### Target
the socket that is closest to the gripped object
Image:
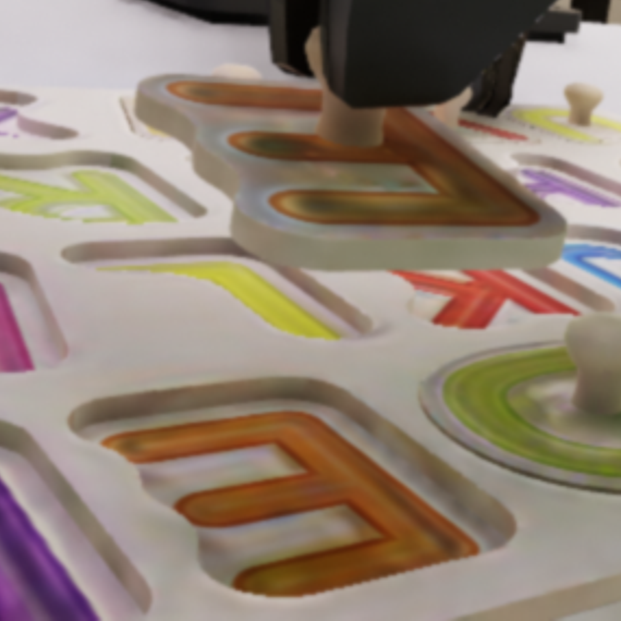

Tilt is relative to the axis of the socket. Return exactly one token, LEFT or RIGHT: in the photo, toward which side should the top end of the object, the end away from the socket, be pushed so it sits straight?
LEFT
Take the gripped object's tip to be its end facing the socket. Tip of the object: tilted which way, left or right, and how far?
3° to the left
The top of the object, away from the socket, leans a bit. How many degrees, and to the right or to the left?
3° to the right
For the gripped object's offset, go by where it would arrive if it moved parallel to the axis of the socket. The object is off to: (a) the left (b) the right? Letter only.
b
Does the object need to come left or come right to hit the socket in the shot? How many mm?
Left, 1.3 mm
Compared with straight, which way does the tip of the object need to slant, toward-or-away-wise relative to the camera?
Toward the camera
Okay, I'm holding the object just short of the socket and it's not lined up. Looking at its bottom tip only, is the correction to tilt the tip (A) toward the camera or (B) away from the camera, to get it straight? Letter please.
A
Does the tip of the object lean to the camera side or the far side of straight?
It leans to the far side, by 5°.
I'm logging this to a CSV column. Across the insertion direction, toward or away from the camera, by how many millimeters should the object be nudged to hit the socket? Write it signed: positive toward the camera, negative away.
-1.5
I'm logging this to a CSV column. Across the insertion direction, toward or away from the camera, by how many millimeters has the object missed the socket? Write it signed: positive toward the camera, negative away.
1.5
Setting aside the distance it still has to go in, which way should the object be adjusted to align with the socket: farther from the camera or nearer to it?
Farther
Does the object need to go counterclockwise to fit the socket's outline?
Yes
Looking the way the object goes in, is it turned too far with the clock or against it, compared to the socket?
With it
